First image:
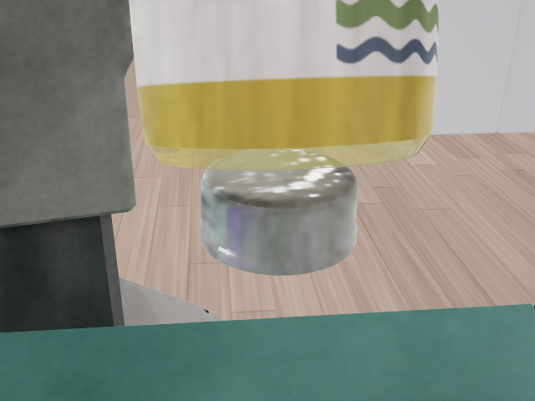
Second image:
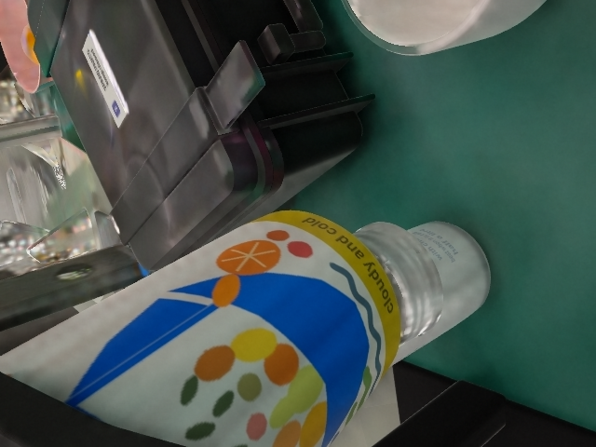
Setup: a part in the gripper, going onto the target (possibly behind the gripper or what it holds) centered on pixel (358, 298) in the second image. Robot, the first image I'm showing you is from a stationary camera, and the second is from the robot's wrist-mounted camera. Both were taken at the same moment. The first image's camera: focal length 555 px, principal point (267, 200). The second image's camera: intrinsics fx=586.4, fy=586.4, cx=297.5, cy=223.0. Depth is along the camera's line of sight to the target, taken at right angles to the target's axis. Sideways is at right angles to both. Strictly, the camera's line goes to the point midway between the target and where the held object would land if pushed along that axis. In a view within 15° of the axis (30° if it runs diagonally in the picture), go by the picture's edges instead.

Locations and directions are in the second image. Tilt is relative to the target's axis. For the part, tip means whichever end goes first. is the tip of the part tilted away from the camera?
yes

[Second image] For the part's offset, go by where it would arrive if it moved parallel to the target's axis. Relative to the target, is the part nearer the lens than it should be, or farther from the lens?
Farther

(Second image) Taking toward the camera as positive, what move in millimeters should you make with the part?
7.8 mm

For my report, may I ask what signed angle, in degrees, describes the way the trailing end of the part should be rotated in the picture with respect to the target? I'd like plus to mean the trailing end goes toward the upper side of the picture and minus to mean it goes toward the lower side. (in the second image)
+9°

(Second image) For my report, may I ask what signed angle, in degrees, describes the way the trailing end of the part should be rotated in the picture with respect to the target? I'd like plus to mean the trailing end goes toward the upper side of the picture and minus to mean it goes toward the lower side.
+9°

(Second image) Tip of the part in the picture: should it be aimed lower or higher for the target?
lower

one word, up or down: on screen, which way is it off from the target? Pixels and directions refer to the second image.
up
